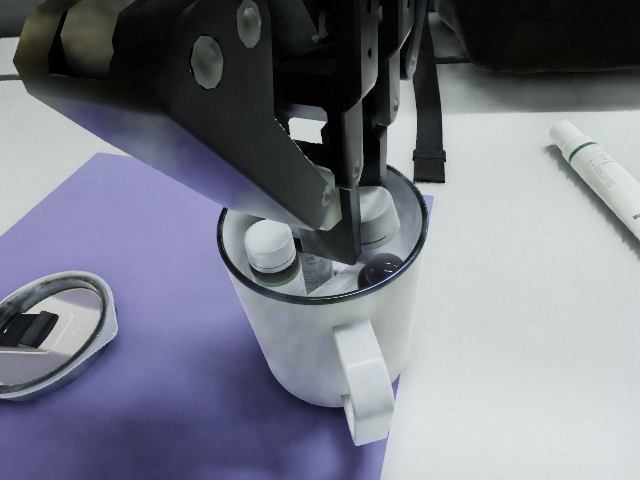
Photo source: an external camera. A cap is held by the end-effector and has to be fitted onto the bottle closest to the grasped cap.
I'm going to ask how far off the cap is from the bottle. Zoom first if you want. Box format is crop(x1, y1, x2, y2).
crop(320, 180, 450, 310)
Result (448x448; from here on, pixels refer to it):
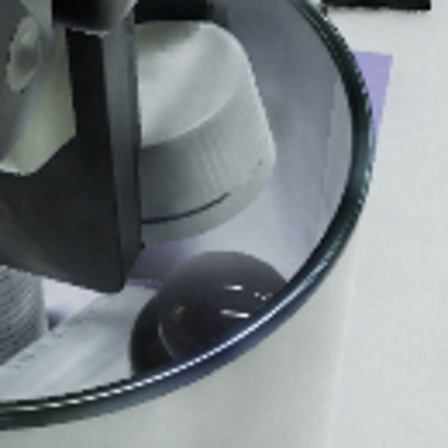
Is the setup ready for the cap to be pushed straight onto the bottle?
Not yet. Tilt the cap's rear end 14.4° right and 3.6° towards the camera, pivoting on its lower end. Shift the cap 5.9 mm right. Then guide it straight on.
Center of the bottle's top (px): [225, 300]
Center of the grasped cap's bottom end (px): [176, 173]
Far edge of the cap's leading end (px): [180, 109]
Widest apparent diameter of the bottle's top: 136 px
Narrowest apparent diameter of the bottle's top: 104 px
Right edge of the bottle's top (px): [293, 302]
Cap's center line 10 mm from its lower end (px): [152, 104]
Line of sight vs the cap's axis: 49.5°
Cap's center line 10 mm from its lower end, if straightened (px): [176, 106]
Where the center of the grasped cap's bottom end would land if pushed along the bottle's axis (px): [176, 301]
